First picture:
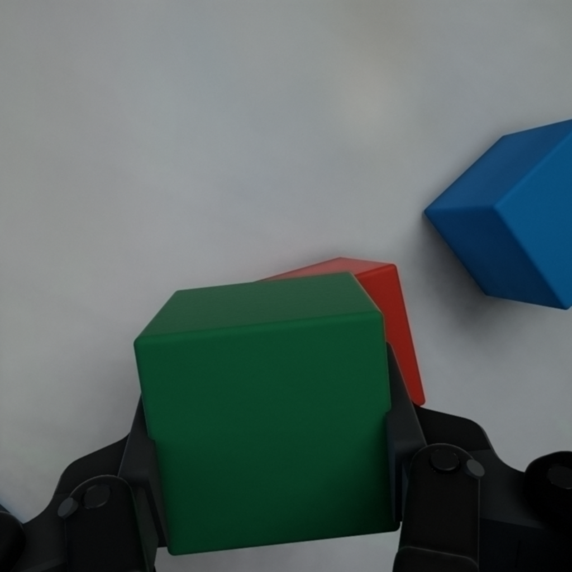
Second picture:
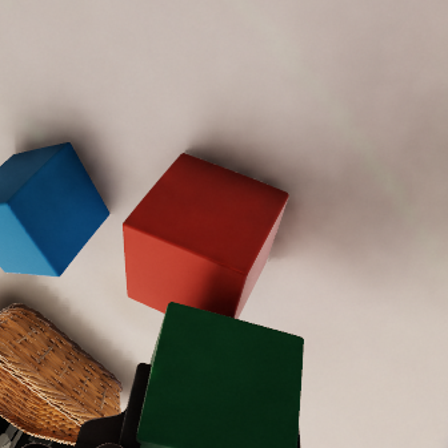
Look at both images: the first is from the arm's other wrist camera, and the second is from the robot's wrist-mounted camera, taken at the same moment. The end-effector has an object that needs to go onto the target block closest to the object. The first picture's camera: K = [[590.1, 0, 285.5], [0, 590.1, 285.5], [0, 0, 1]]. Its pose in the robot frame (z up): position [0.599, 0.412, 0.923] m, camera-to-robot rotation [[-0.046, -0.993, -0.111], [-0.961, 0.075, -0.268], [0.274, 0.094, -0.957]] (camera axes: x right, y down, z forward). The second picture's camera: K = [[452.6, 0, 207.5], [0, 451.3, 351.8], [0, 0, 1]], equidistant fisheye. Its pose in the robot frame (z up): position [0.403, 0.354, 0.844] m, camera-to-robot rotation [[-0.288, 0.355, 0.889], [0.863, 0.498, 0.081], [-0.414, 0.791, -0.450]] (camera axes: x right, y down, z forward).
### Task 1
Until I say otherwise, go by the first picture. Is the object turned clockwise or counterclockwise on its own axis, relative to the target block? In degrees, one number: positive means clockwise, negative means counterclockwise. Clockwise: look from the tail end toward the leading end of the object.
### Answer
7

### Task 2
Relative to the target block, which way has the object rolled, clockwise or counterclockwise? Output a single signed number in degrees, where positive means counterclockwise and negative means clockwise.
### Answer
-7

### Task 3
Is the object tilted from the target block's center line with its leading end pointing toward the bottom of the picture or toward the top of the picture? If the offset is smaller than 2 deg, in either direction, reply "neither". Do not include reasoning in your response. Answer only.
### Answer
up

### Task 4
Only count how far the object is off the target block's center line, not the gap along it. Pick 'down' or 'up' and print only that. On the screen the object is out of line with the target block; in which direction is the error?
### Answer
up

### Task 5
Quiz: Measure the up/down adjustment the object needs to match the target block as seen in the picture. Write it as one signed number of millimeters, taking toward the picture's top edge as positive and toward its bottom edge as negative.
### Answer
-2.8 mm

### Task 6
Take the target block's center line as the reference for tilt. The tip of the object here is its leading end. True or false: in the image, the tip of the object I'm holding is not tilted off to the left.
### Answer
True

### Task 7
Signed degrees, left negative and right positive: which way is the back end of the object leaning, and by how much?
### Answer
-15°
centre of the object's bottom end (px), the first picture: (272, 362)
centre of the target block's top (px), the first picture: (344, 357)
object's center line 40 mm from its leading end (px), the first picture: (271, 420)
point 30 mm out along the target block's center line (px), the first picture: (385, 381)
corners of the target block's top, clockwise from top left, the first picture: (251, 305), (397, 262), (428, 405), (290, 455)
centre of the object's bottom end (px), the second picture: (220, 349)
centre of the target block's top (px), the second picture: (177, 287)
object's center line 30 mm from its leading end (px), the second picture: (209, 420)
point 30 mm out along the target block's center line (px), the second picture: (140, 347)
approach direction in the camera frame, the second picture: [0.41, -0.79, 0.45]
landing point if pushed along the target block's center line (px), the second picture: (232, 326)
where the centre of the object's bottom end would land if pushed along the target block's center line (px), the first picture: (262, 354)
